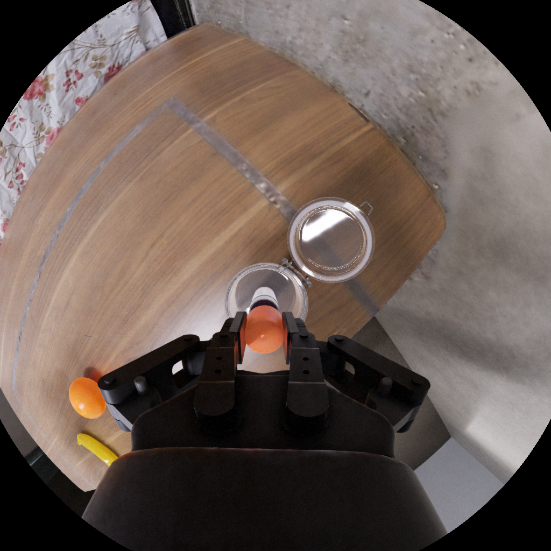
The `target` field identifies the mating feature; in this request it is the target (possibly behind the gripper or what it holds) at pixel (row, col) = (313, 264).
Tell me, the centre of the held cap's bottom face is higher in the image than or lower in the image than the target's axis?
lower
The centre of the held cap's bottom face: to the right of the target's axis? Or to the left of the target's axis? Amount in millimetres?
0 mm
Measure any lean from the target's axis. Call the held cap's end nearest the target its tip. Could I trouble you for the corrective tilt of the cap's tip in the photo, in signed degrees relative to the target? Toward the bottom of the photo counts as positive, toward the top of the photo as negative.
+13°
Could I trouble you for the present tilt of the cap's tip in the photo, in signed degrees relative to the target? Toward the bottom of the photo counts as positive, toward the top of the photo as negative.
-13°
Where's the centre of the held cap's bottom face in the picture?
(264, 321)
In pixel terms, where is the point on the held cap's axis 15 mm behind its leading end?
(264, 330)
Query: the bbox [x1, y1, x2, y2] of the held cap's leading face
[247, 305, 282, 336]
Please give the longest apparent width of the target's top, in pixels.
31 px
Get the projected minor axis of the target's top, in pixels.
30 px
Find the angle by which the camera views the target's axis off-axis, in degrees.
13°
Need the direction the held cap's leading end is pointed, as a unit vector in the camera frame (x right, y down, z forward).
[-0.04, -0.26, 0.97]
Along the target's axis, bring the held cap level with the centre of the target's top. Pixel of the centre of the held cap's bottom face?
(264, 318)
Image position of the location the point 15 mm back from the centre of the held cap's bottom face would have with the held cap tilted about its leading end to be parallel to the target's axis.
(264, 326)
